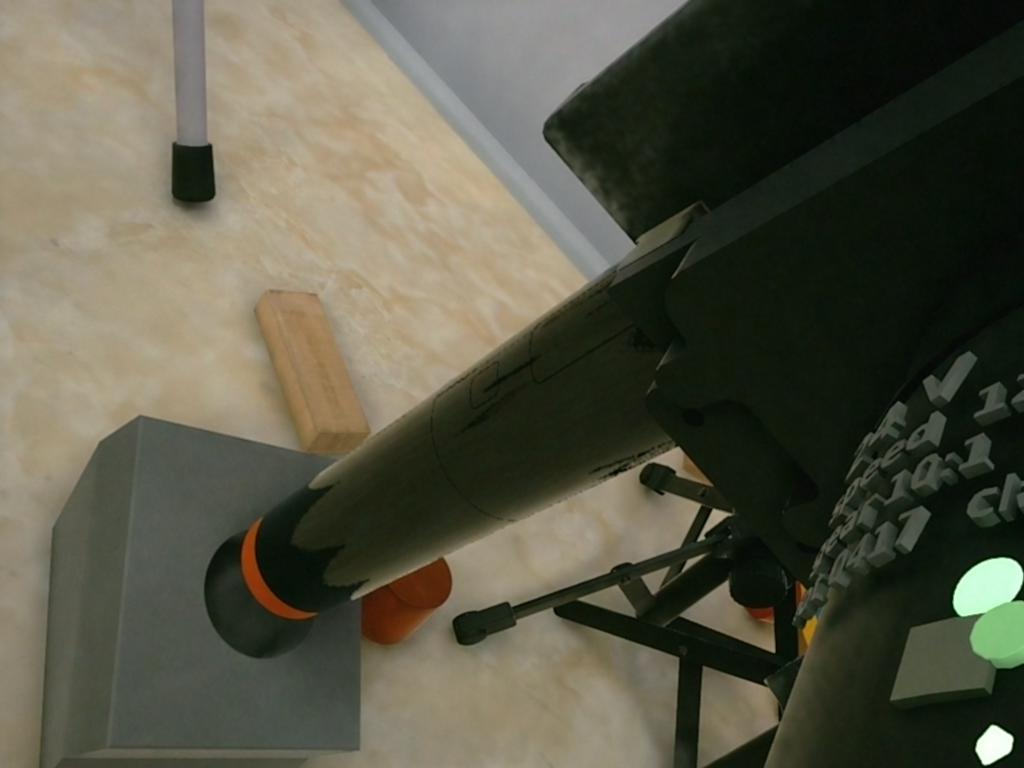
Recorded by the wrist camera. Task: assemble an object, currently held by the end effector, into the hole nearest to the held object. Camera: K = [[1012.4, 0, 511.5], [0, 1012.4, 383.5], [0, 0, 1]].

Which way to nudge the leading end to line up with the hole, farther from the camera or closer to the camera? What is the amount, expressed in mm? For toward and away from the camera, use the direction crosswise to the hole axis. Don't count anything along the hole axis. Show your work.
Leading end at (290, 564), hole at (263, 592)
Gap along the axis ≈ 12.1 mm
Pushed straight in, it lands at (267, 573)
Its miss has a component of 9.9 px farther from the camera
Scale that way ≈ 3.03 px/mm
Offset = 9.9 / 3.03 = 3.3 mm
Final answer: 3.3 mm closer

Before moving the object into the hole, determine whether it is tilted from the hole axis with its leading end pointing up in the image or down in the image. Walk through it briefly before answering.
Leading end at (290, 564)
50 mm back along its center line: (390, 506)
If it were straight, that would be at (399, 524)
The difference has a component of 20.4 px up in the image
At about 4.0 px/mm, that's 20.4 / 4.0 = 5.1 mm
Its rear end leans asin(5.1 / 50) = 6° that way, so its leading end points down in the image
Final answer: down

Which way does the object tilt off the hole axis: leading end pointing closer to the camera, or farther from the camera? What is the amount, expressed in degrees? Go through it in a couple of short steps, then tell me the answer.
If it were straight, the object would be seen about 34° from end-on
It's seen about 34° from end-on
Its rear end leans 34 - 34 = 0°
Final answer: 0°
